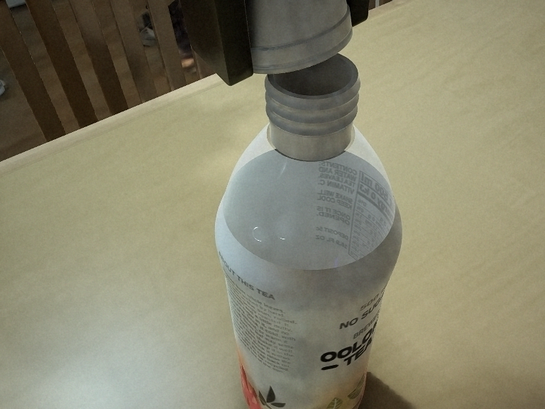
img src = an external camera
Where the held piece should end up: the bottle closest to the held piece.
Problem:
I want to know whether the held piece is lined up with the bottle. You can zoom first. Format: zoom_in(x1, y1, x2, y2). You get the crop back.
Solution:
zoom_in(200, 0, 410, 210)
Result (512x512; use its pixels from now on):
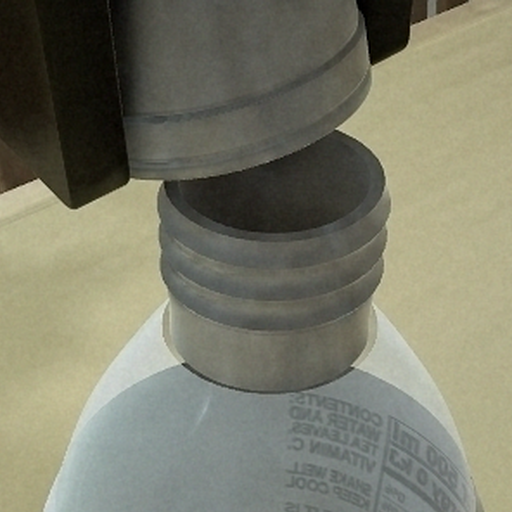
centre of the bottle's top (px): (273, 176)
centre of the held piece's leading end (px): (222, 108)
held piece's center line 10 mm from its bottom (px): (202, 17)
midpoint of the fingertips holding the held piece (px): (195, 87)
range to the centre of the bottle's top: 14.4 cm
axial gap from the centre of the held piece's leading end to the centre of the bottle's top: 7.7 mm
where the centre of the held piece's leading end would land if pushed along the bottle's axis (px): (222, 169)
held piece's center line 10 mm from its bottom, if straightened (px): (222, 20)
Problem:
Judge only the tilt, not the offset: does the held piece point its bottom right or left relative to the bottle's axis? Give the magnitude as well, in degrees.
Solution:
right, 12 deg
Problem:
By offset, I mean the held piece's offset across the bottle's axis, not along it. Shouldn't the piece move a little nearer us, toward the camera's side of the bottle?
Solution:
Yes
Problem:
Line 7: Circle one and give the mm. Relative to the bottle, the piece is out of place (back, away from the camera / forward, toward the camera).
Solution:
Back, away from the camera, 1.4 mm
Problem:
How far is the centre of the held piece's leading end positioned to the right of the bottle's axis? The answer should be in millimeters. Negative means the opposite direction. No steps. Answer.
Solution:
-5.8
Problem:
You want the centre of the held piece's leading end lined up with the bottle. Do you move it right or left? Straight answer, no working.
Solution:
right
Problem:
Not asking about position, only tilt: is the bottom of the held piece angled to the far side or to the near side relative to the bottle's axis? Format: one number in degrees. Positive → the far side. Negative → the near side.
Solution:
-6
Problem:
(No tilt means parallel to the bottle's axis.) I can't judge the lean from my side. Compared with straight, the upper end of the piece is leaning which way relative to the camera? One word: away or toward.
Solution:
away
